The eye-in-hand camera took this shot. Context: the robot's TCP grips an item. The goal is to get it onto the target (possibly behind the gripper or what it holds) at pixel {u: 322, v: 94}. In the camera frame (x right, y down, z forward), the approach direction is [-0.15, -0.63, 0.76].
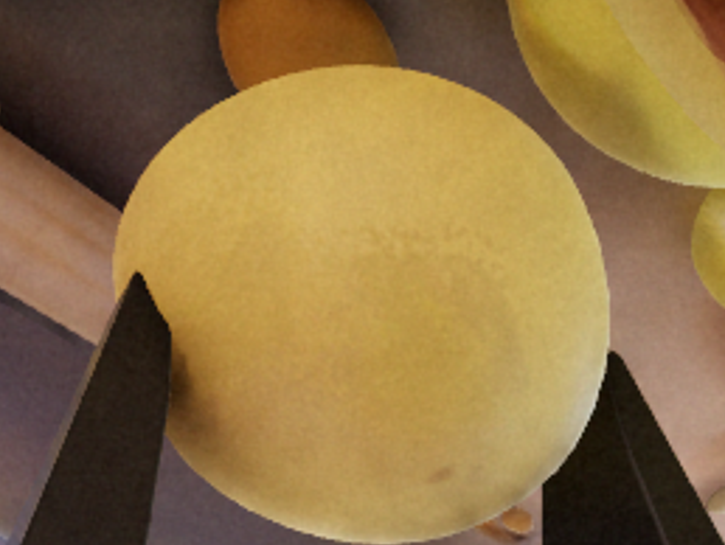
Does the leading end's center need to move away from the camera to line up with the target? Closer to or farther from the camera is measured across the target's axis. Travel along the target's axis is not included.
No
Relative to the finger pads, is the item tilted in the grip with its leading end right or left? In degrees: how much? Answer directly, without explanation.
Right, 2°
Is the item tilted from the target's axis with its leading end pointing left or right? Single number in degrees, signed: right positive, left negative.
-4
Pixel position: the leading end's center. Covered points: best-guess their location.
(372, 301)
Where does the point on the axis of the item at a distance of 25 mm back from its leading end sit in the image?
(421, 436)
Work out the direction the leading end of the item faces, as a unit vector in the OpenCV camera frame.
[-0.22, -0.60, 0.77]
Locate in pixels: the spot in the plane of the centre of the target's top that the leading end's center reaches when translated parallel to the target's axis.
(326, 105)
